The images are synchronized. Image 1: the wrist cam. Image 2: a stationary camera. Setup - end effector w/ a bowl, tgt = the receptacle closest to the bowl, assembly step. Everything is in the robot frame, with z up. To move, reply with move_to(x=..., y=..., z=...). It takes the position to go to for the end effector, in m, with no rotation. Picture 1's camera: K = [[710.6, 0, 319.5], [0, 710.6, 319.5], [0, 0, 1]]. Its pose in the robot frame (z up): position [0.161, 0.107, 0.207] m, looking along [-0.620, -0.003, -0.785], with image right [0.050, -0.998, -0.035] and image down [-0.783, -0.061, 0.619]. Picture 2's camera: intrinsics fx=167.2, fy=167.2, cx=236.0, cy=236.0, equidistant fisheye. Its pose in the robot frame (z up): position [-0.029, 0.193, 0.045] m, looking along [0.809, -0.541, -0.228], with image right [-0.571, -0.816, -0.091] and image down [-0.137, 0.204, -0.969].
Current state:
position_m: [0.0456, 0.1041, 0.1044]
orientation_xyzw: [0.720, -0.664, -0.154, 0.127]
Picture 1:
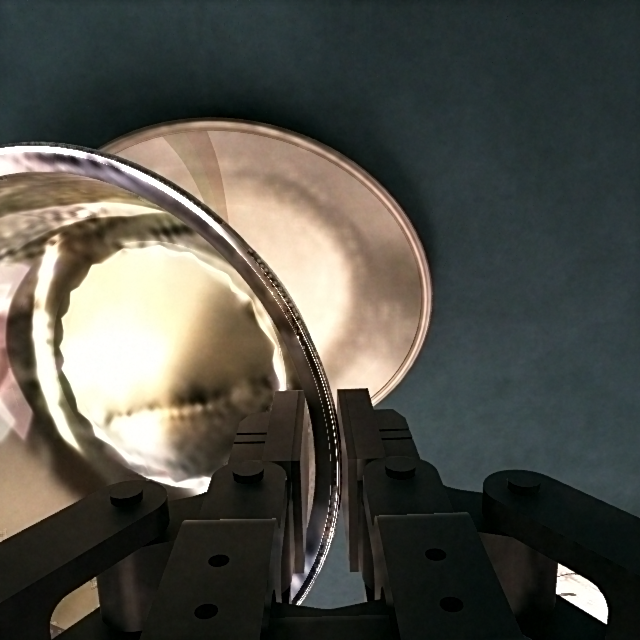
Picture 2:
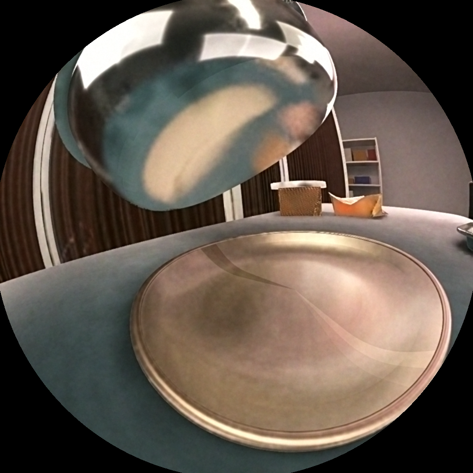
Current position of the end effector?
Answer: [0.0456, 0.1041, 0.1044]
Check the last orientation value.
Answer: [0.720, -0.664, -0.154, 0.127]
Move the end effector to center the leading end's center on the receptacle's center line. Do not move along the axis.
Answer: move_to(x=0.0339, y=0.0916, z=0.1044)
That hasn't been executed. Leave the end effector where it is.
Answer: move_to(x=0.0456, y=0.1041, z=0.1044)
